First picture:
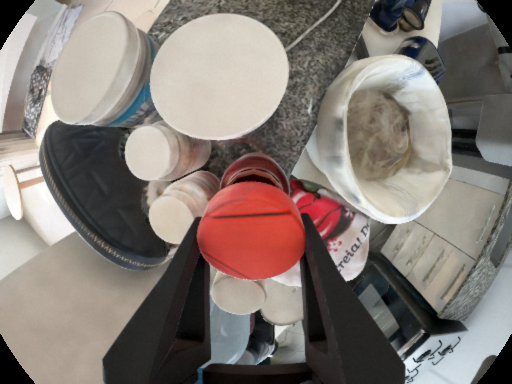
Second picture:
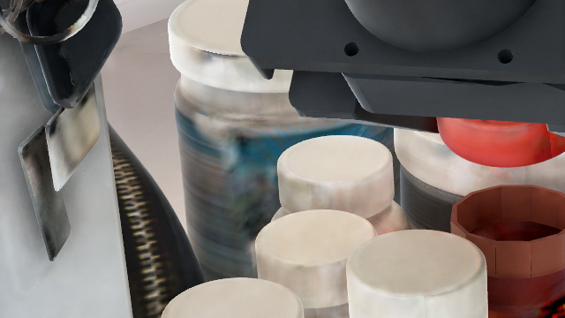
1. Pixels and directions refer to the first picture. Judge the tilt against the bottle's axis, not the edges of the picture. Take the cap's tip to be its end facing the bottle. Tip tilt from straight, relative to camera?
14.1° toward the camera.
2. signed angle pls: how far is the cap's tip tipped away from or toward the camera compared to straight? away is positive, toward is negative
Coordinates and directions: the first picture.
-14.1°
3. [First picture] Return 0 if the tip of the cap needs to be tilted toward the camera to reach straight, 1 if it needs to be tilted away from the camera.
1
